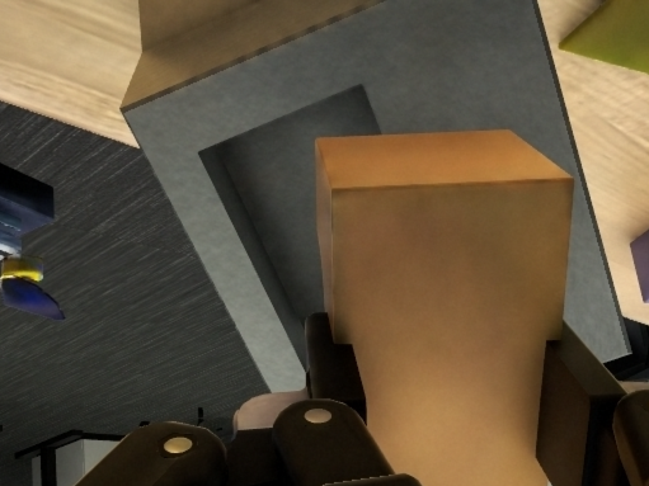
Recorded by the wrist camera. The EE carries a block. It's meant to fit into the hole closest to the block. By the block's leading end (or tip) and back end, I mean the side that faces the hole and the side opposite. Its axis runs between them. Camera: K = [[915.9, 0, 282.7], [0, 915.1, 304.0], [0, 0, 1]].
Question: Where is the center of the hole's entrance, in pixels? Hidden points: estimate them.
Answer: (340, 262)

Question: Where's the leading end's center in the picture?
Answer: (407, 313)

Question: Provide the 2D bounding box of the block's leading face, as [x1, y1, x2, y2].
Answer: [313, 128, 508, 472]

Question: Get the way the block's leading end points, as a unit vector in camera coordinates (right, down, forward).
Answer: [-0.04, -0.38, 0.92]

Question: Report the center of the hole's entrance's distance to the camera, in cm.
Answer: 21.9 cm

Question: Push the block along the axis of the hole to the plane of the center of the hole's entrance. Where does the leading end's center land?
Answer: (388, 243)

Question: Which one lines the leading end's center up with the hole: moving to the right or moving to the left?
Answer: Left

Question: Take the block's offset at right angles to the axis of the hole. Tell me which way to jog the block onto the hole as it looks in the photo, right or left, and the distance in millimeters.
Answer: Left, 12.0 millimeters

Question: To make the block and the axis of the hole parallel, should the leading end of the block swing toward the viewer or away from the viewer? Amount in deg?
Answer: Toward, 8 deg

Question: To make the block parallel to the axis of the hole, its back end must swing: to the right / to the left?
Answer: Left

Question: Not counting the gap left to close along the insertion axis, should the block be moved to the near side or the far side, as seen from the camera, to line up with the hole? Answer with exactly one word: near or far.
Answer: far

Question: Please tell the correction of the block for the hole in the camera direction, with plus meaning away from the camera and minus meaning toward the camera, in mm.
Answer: +2.0 mm

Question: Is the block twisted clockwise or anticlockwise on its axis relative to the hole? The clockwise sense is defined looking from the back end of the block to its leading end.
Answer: Clockwise

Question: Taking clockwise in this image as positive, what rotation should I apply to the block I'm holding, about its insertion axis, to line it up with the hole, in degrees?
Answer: -21°
